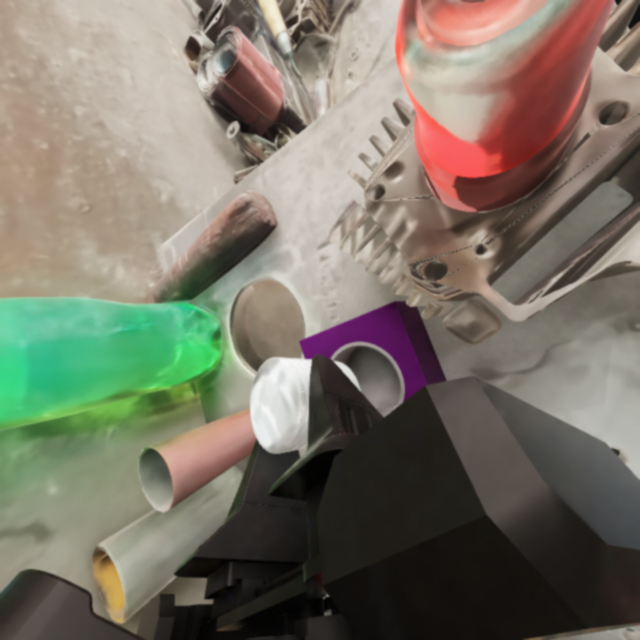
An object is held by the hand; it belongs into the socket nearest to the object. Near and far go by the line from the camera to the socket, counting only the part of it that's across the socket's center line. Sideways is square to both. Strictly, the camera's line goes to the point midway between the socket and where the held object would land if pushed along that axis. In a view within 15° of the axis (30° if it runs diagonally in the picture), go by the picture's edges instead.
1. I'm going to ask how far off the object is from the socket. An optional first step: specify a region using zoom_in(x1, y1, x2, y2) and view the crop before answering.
zoom_in(230, 260, 460, 490)
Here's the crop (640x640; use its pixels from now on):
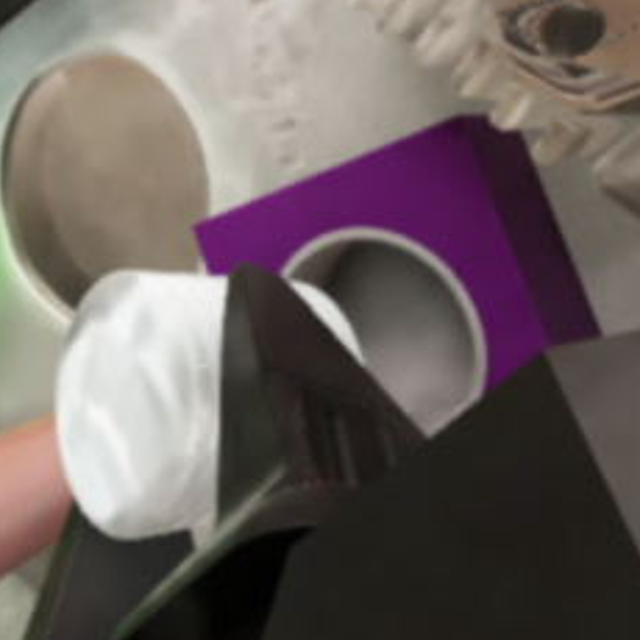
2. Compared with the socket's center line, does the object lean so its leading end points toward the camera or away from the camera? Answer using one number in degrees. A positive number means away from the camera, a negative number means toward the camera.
-8
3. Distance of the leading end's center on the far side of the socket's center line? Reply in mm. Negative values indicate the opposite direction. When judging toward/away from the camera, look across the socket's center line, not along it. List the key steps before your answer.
Leading end at (287, 388), socket at (367, 344)
Gap along the axis ≈ 13.6 mm
Pushed straight in, it lands at (316, 370)
Its miss has a component of 57.3 px away from the camera
Scale that way ≈ 3.98 px/mm
Offset = 57.3 / 3.98 = 14.4 mm
So: 14.4
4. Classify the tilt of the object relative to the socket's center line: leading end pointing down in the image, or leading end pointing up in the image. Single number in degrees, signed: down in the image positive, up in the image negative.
19
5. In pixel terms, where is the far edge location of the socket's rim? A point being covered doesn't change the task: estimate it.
(291, 391)
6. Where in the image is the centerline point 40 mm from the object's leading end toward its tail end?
(124, 399)
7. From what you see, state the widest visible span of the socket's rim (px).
223 px
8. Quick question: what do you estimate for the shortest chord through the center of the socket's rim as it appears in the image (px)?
190 px
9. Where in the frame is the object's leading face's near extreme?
(359, 338)
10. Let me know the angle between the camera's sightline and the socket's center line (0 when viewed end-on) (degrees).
28°
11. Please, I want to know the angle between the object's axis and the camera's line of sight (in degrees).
45°
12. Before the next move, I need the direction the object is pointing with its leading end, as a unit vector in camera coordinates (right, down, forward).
[0.74, 0.14, 0.66]
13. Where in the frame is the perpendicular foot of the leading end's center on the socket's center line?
(340, 361)
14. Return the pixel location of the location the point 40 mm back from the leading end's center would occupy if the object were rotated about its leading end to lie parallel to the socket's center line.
(170, 459)
